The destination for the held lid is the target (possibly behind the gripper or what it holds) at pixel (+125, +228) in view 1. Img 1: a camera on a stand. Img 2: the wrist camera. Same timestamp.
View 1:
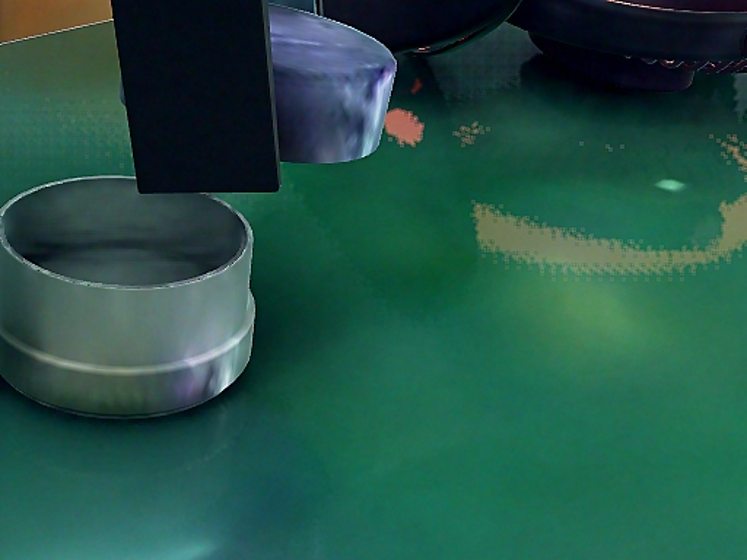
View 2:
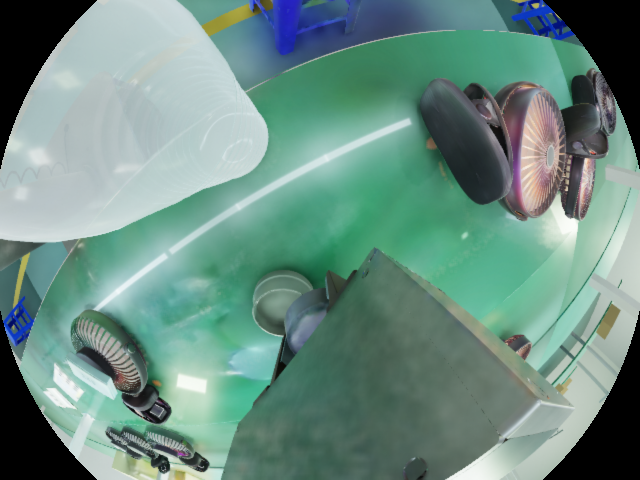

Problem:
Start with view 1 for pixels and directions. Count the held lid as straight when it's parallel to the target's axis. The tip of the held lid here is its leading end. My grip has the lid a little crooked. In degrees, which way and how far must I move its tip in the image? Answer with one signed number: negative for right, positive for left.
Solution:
-5°

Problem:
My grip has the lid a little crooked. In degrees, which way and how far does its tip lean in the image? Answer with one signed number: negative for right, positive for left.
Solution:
5°

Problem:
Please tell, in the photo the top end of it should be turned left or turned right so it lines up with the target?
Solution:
left

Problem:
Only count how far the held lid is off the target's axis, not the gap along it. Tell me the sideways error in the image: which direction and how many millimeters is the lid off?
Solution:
Right, 27.1 mm

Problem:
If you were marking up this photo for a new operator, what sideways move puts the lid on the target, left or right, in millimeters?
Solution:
Left, 27.1 mm

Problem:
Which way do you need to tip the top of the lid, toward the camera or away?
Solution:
toward

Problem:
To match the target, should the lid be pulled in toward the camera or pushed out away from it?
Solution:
Pulled in
